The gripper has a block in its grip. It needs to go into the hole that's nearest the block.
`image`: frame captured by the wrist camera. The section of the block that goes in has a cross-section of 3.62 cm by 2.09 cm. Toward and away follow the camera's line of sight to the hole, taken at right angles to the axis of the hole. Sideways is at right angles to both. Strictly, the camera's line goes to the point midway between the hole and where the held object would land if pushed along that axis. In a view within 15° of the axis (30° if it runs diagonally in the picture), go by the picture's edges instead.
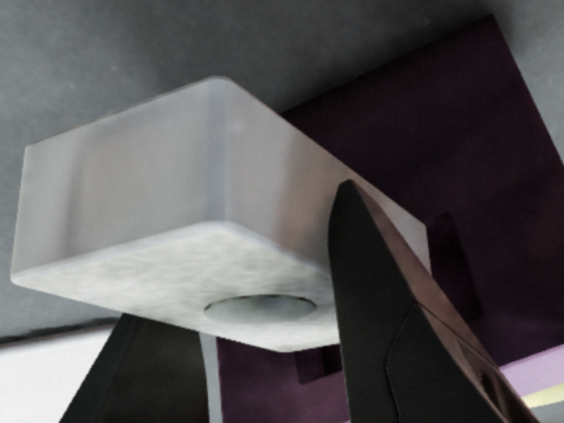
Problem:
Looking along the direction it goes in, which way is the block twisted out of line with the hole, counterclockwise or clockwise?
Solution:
It's twisted 12.2° clockwise out of line.

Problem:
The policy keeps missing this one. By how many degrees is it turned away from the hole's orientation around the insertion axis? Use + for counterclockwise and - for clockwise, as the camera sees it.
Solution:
-12.2°

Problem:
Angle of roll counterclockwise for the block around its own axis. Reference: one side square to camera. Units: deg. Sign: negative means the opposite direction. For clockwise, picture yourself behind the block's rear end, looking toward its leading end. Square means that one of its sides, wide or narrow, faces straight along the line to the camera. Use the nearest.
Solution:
32.5

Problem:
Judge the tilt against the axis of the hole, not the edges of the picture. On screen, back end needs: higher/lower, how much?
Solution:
Higher, 9.1°

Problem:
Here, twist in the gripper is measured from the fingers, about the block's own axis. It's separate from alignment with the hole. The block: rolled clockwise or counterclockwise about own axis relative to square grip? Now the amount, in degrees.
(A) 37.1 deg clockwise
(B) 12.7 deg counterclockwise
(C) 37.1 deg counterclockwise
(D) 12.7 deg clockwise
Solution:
D

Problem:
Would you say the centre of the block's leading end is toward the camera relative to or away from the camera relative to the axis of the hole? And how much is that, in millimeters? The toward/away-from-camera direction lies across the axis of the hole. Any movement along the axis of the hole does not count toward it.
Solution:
1.6 mm away

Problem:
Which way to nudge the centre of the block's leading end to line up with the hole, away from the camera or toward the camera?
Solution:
toward

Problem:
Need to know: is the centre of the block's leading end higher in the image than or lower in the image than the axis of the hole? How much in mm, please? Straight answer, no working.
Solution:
2.4 mm lower

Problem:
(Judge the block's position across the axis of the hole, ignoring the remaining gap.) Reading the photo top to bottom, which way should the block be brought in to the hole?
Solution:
Toward the top
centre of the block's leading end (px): (354, 291)
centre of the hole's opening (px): (376, 296)
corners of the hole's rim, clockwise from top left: (283, 279), (450, 210), (485, 316), (299, 386)
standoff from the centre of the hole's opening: 4.8 mm
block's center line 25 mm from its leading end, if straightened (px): (298, 237)
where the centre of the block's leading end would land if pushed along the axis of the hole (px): (363, 300)
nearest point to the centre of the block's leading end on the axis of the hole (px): (367, 287)
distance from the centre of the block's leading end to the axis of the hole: 2.9 mm
